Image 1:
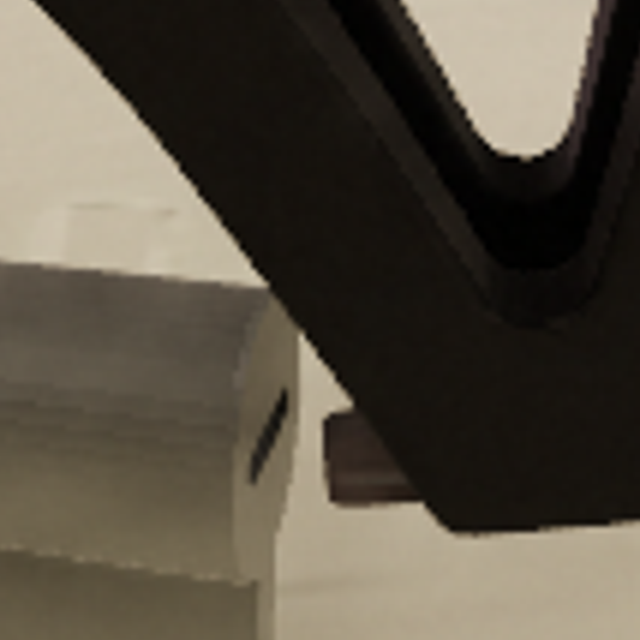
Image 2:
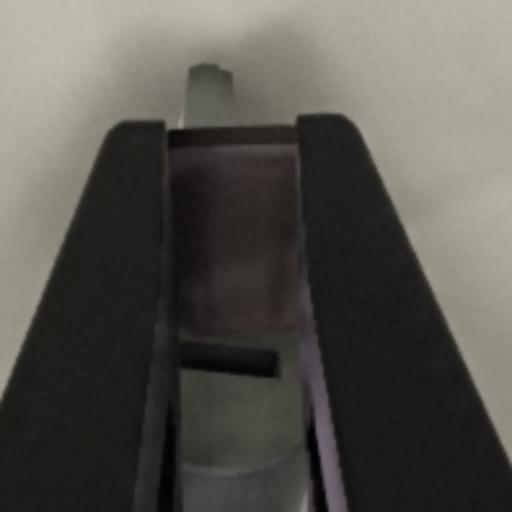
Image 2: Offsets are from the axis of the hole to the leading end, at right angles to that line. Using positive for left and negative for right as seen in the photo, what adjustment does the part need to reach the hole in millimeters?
+1.7 mm
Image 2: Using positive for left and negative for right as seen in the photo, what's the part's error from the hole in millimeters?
-1.7 mm
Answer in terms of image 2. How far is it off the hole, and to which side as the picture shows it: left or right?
1.7 mm to the right
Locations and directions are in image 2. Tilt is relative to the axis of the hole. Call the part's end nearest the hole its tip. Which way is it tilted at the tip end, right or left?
right
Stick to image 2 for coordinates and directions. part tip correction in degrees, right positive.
-10
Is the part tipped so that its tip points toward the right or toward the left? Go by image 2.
Its tip points toward the right.
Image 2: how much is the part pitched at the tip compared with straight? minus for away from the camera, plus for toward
-9°
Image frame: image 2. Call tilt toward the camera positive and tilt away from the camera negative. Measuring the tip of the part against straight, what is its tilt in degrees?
-9°
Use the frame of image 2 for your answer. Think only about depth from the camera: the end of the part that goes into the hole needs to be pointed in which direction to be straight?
Toward the camera
